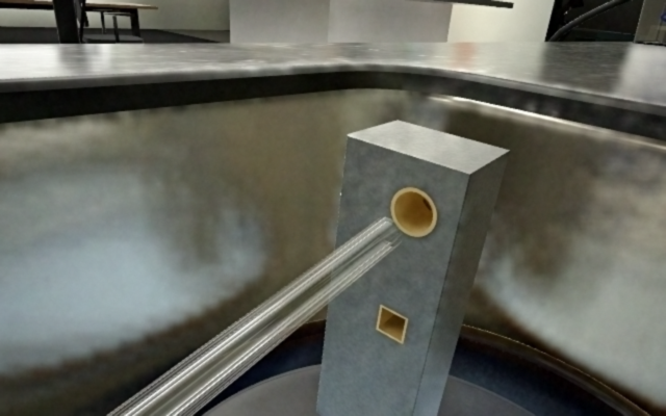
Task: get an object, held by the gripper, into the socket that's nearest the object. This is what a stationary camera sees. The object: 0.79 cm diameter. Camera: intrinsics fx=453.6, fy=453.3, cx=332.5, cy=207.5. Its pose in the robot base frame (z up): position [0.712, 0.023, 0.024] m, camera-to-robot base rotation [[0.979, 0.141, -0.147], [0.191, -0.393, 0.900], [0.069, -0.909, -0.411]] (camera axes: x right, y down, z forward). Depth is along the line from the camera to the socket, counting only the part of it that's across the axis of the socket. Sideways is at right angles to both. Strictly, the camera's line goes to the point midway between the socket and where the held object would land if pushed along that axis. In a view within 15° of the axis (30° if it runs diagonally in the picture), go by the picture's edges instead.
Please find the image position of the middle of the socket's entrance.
x=413, y=212
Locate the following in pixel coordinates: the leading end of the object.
x=388, y=231
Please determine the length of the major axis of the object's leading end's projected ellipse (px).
33 px
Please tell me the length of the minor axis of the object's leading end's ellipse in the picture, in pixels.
23 px
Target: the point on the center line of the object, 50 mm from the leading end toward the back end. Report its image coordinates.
x=222, y=360
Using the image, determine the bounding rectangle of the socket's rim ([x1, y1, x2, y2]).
[394, 191, 432, 232]
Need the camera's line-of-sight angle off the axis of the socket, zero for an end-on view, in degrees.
34°
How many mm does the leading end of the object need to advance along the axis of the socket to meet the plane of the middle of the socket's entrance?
17.7 mm
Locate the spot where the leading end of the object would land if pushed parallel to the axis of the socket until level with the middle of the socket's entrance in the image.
x=423, y=210
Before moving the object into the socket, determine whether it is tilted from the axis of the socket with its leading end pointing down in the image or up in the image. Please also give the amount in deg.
up, 4°
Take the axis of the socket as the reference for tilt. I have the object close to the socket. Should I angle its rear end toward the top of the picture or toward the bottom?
Top
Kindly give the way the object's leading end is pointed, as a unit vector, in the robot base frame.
[0.48, 0.86, 0.15]
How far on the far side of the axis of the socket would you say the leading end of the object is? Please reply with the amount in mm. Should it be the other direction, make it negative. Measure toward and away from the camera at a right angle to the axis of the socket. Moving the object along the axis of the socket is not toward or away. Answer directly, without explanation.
-3.2
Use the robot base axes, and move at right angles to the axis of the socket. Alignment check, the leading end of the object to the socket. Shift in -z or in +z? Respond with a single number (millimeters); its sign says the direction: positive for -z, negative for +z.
1.6
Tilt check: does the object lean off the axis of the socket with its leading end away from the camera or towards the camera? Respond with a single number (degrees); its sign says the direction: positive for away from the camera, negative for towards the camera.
-8
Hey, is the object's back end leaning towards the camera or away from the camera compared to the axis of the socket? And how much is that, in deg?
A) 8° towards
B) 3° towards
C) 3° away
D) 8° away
D
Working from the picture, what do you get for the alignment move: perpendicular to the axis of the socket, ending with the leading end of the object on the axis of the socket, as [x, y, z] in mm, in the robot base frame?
[-2.6, 1.3, -1.6]
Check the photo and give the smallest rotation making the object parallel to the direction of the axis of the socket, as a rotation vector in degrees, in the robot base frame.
[-7, 4, 2]
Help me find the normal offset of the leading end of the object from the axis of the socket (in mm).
3.3 mm
